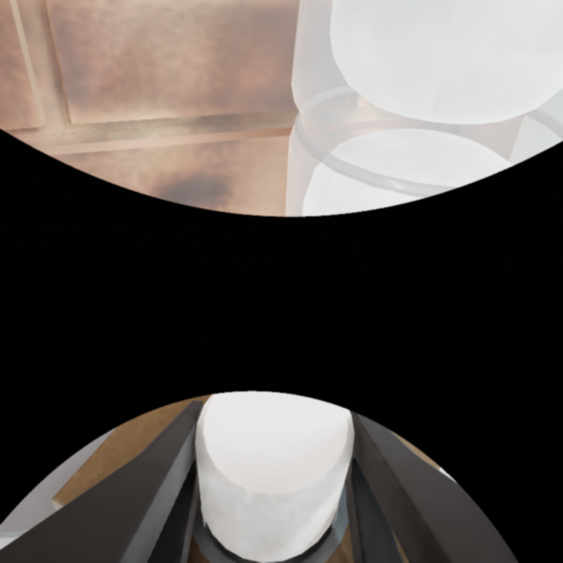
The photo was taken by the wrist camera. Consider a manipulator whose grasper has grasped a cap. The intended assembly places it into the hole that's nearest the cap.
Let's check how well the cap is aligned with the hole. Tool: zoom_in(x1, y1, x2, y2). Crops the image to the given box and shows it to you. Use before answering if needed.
zoom_in(130, 333, 360, 563)
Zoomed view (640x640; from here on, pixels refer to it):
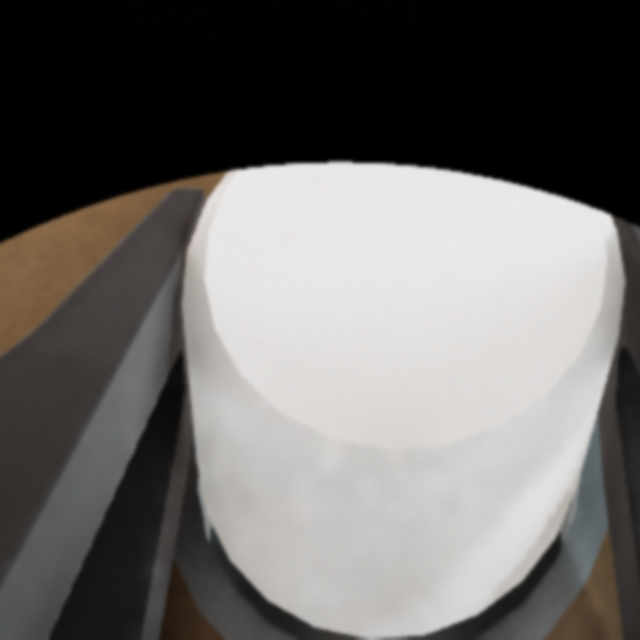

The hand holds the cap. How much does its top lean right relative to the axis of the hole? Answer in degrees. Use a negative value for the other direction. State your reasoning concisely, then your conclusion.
Bottom at (392,423)
20 mm back along its center line: (401,309)
If it were straight, that would be at (400,294)
The difference has a component of 2.5 px right
At about 11.78 px/mm, that's 2.5 / 11.78 = 0.2 mm
Its top leans asin(0.2 / 20) = 1° that way, so its bottom points left
So: +1

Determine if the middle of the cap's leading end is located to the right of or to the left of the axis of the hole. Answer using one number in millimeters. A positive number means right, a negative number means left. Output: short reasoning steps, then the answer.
Bottom at (392,423), hole at (392,448)
Gap along the axis ≈ 5.0 mm
Pushed straight in, it lands at (390,451)
Its miss has a component of 1.6 px left
Scale that way ≈ 10.4 px/mm
Offset = 1.6 / 10.4 = 0.2 mm
So: -0.2

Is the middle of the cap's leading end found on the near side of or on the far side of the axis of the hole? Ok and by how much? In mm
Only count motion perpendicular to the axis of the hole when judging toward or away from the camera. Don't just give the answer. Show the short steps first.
Bottom at (392,423), hole at (392,448)
Gap along the axis ≈ 5.0 mm
Pushed straight in, it lands at (390,451)
Its miss has a component of 2.6 px to the near side
Scale that way ≈ 9.79 px/mm
Offset = 2.6 / 9.79 = 0.3 mm
So: 0.3 mm to the near side

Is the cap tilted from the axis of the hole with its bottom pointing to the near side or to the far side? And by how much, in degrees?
4° to the far side

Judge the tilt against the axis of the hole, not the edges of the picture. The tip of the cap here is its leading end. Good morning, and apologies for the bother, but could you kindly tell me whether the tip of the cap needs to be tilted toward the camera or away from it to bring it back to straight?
Toward

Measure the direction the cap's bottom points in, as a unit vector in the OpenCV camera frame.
[-0.05, 0.75, 0.66]
